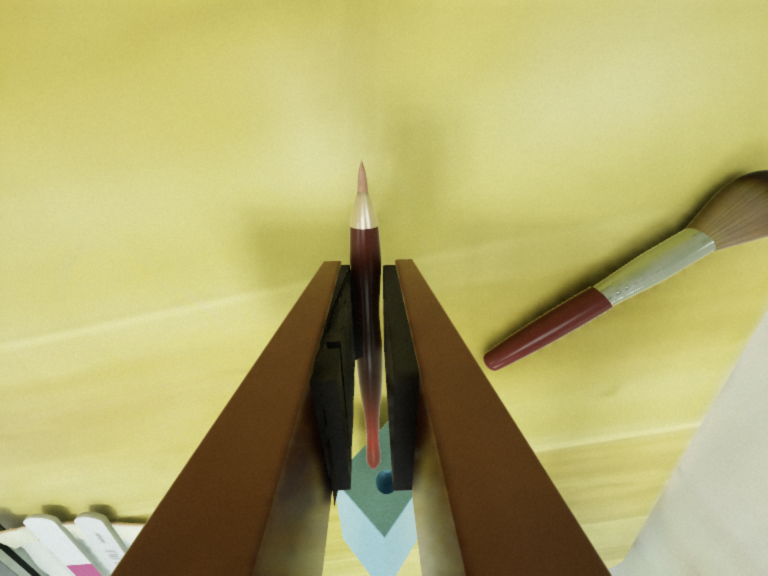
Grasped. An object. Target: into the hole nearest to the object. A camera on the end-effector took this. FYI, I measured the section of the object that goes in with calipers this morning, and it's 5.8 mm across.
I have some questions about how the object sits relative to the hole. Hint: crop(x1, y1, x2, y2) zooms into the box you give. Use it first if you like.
crop(320, 390, 470, 540)
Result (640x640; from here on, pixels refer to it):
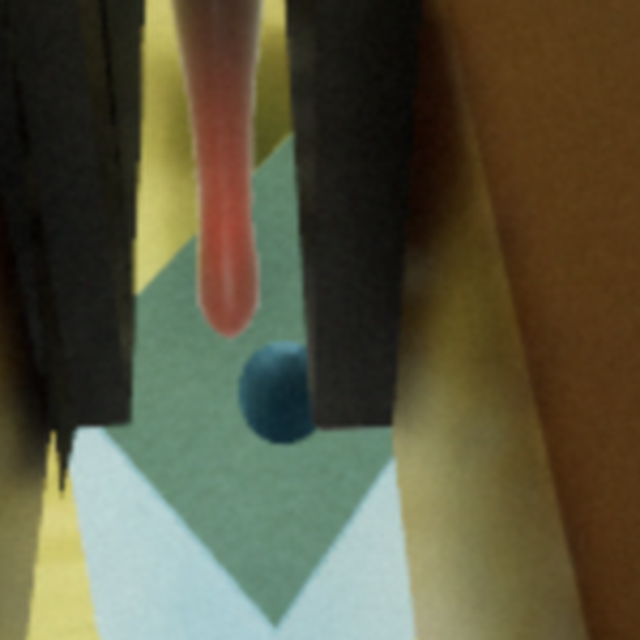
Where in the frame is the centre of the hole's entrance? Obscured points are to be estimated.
(284, 391)
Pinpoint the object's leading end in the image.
(230, 334)
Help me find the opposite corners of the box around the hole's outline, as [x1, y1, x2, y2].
[238, 341, 329, 444]
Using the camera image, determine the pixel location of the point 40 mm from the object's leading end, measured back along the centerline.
(218, 45)
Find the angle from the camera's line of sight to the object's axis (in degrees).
27 degrees
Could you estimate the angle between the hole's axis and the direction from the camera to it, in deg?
26 degrees
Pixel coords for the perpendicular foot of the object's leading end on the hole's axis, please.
(284, 286)
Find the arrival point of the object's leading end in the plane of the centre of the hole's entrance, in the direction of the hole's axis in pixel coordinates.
(234, 439)
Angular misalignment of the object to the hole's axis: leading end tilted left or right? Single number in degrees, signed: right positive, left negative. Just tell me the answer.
0
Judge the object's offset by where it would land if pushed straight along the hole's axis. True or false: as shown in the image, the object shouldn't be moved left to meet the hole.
True
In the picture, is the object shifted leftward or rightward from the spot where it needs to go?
It's shifted leftward.
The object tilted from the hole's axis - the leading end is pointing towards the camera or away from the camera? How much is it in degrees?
away, 1 degree
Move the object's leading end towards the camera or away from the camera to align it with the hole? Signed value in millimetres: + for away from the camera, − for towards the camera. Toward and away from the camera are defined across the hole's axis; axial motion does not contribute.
4.2
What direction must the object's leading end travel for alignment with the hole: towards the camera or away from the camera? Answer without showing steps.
away
